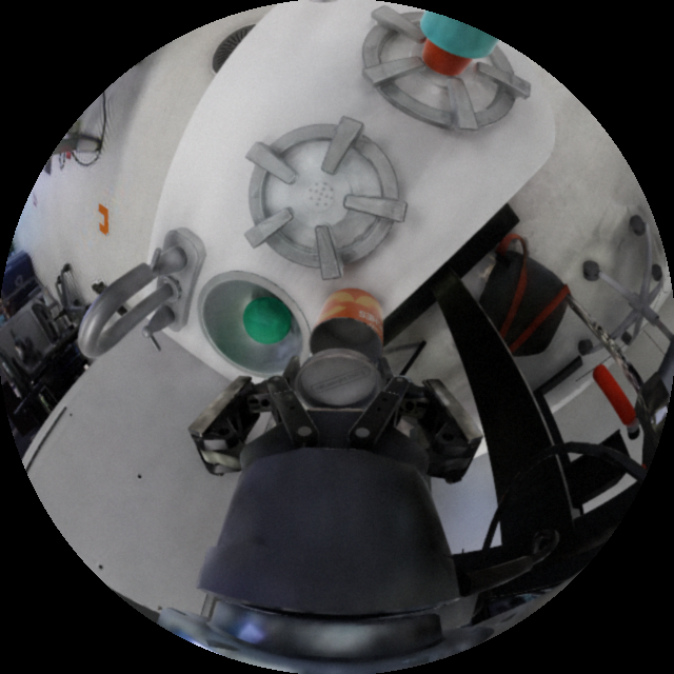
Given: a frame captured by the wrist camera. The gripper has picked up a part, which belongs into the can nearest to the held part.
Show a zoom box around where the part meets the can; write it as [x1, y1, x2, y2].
[270, 270, 430, 430]
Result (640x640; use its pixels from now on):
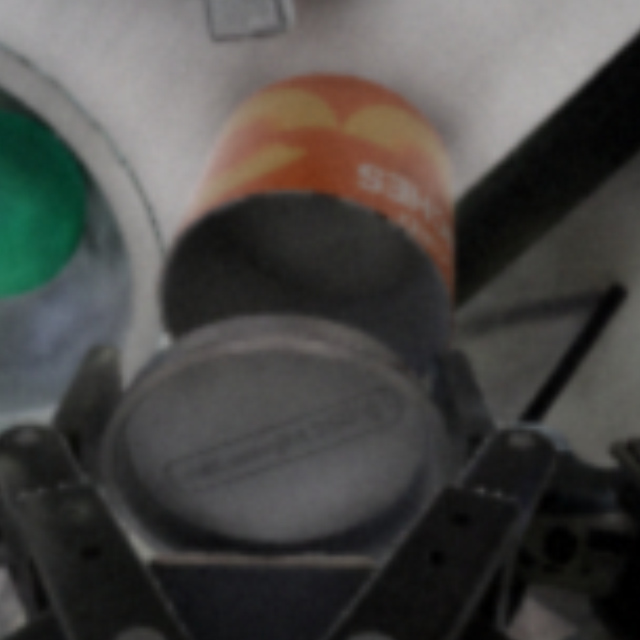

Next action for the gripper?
Tilt the part's back end 8° left and 5° to the far side, pivoting on its leading end. Shift the part 3.6 mm to the near side. Then push it straight in.

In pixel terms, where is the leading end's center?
[276, 441]

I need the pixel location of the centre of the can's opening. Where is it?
[303, 316]

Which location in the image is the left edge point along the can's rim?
[162, 286]

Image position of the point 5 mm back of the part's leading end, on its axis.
[276, 460]

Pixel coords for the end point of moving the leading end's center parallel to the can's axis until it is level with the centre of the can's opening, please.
[300, 329]
